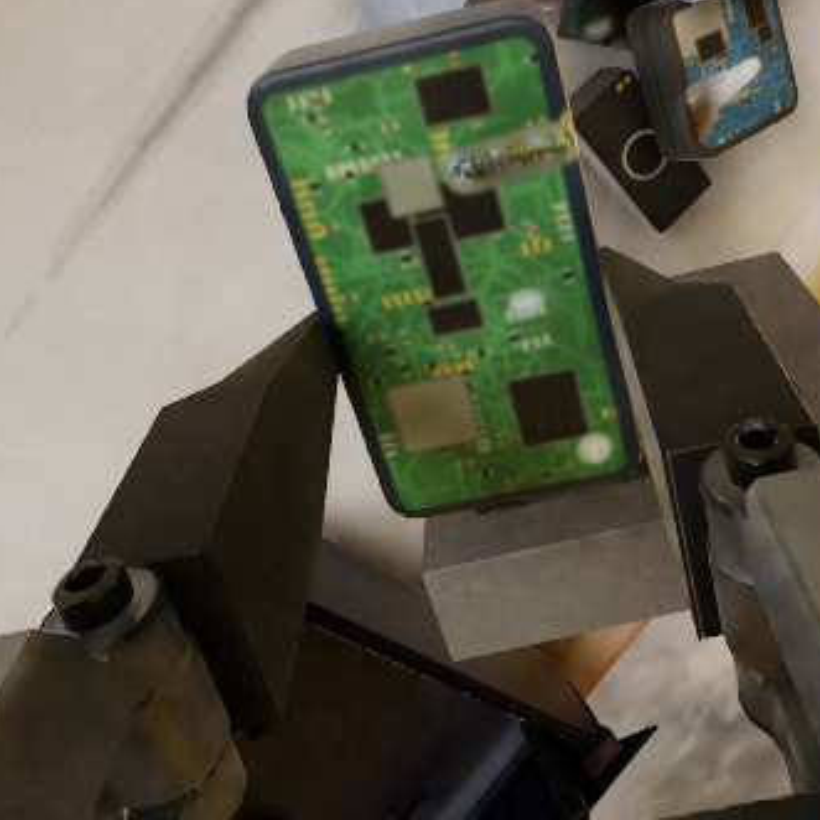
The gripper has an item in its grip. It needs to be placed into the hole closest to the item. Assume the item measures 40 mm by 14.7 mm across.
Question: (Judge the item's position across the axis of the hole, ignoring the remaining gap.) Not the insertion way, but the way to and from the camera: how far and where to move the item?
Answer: 24.9 mm farther from the camera

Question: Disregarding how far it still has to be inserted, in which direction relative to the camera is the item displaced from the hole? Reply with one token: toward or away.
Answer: toward

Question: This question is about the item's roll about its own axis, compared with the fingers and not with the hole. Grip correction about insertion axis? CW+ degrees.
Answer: -2°

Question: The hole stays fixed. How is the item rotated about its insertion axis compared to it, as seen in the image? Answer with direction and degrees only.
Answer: clockwise 2 degrees

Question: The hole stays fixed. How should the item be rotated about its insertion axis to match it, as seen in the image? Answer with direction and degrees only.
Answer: counterclockwise 2 degrees

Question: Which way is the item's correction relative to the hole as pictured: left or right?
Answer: Right

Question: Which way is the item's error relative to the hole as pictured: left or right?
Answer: Left

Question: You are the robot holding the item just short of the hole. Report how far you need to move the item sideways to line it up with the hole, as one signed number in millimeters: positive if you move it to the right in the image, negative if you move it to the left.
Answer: +10.3 mm
